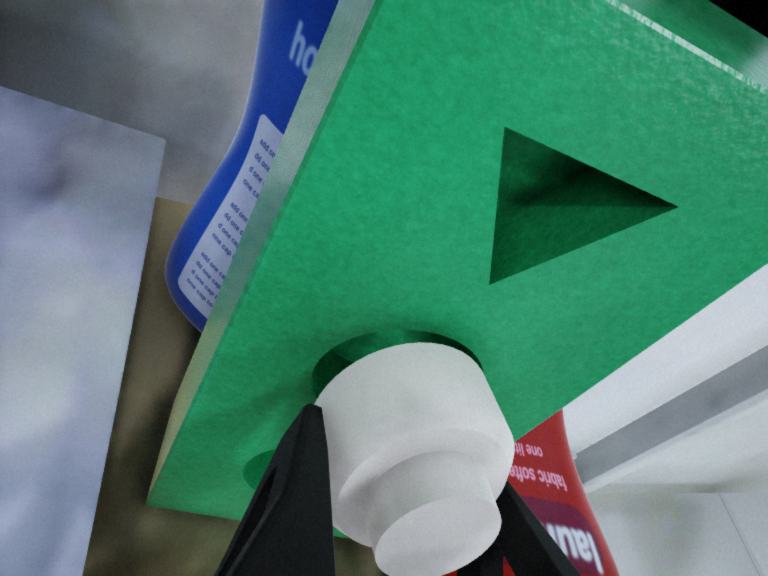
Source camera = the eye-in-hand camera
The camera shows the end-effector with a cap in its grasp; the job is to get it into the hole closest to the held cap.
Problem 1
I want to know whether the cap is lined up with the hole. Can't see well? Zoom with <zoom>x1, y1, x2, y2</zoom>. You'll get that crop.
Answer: <zoom>120, 136, 560, 576</zoom>
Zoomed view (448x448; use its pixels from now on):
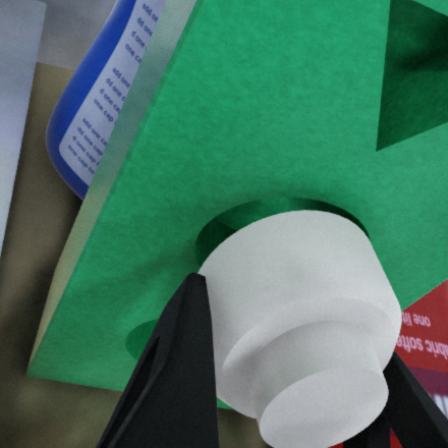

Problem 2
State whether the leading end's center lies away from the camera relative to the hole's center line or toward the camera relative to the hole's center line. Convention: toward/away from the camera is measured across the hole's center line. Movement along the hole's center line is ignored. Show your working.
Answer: Leading end at [284, 286], hole at [281, 252]
Gap along the axis ≈ 13.6 mm
Pushed straight in, it lands at [283, 238]
Its miss has a component of 13.8 px toward the camera
Scale that way ≈ 2.11 px/mm
Offset = 13.8 / 2.11 = 6.5 mm
Final answer: Toward

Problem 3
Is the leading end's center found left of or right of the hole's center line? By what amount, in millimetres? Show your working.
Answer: Leading end at [284, 286], hole at [281, 252]
Gap along the axis ≈ 13.6 mm
Pushed straight in, it lands at [283, 238]
Its miss has a component of 2.3 px right
Scale that way ≈ 3.84 px/mm
Offset = 2.3 / 3.84 = 0.6 mm
Final answer: Right, 0.6 mm

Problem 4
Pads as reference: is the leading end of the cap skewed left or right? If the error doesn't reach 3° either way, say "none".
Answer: Left

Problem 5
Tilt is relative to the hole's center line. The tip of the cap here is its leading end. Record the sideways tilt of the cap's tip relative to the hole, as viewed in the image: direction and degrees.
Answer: Left, 13°

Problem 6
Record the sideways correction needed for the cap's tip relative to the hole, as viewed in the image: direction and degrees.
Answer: Right, 13°

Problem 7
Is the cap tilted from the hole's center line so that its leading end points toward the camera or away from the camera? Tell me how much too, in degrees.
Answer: Away, 13°

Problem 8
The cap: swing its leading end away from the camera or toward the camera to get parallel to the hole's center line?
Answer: Toward

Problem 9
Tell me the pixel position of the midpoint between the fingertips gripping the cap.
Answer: [283, 326]

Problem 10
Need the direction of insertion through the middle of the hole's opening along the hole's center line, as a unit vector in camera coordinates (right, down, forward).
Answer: [0.00, -0.75, 0.66]

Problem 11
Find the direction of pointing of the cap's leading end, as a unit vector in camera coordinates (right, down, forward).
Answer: [-0.21, -0.56, 0.81]
